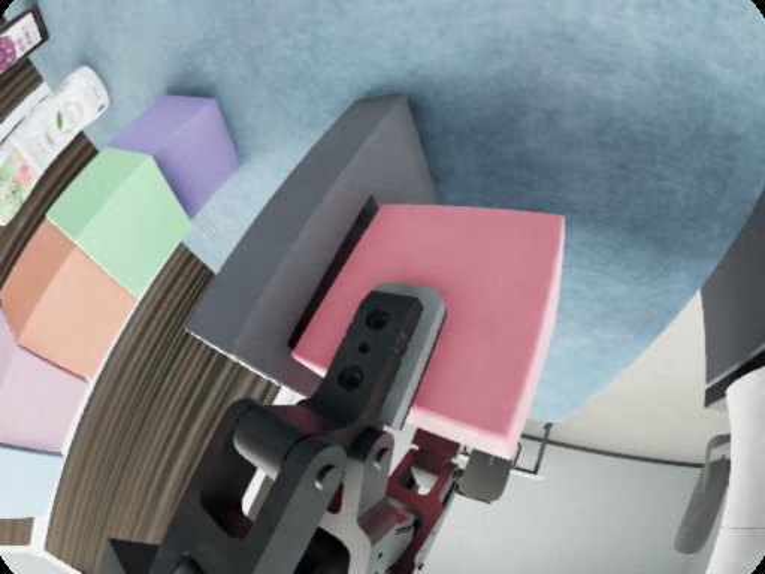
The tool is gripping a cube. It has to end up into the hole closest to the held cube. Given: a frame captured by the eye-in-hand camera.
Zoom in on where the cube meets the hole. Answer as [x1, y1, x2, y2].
[130, 0, 580, 450]
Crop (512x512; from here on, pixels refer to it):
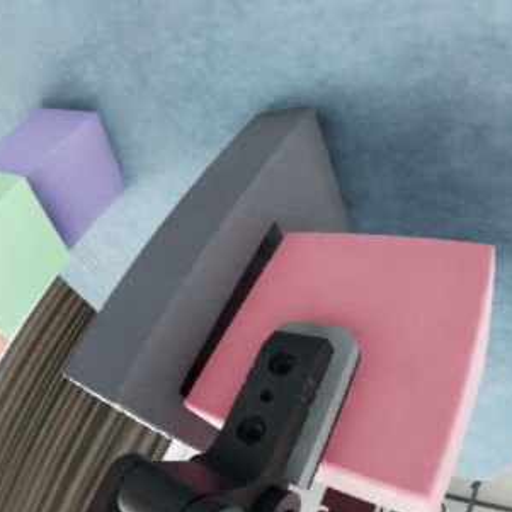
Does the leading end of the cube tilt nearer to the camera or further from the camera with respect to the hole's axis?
Further
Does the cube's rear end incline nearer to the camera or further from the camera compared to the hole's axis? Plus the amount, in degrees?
Nearer, 4°
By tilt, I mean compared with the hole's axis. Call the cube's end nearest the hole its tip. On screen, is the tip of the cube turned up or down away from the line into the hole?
up
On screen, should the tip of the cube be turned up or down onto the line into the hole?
down
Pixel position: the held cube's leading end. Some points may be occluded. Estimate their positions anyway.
[281, 361]
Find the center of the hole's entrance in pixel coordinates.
[271, 349]
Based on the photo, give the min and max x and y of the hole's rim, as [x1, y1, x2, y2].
[177, 219, 324, 455]
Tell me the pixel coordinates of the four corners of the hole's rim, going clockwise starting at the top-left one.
[274, 219], [324, 325], [268, 455], [177, 391]
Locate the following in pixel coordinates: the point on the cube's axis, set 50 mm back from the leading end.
[406, 395]
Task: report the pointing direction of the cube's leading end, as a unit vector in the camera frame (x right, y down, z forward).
[-0.82, -0.18, 0.54]
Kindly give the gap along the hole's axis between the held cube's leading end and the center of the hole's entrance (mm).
5.4 mm
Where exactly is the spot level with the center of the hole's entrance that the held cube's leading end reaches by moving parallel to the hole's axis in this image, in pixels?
[269, 358]
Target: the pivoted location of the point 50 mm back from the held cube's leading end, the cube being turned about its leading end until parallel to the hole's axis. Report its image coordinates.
[409, 391]
